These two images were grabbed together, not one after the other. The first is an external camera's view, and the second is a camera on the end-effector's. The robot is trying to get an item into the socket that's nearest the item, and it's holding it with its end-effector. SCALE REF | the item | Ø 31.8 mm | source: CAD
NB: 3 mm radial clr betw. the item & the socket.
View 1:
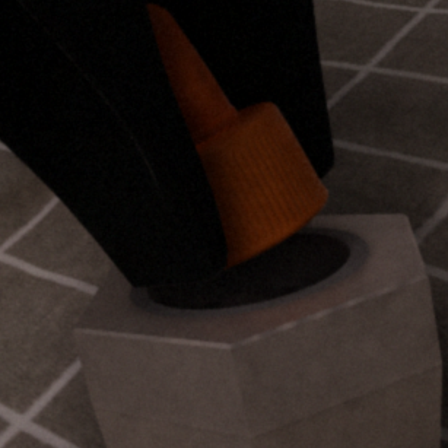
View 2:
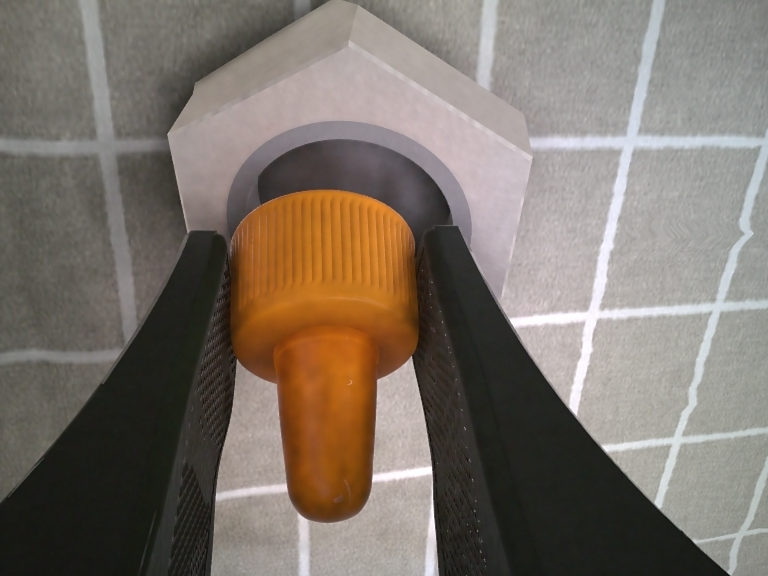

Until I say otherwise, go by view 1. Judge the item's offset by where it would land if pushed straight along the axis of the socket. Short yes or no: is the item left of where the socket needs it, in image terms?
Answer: No

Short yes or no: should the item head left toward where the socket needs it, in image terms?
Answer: Yes

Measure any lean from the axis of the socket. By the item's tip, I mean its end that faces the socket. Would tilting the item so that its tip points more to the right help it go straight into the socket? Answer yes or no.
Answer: no

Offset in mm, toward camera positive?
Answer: -3 mm

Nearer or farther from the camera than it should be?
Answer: farther

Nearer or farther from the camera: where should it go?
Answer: nearer
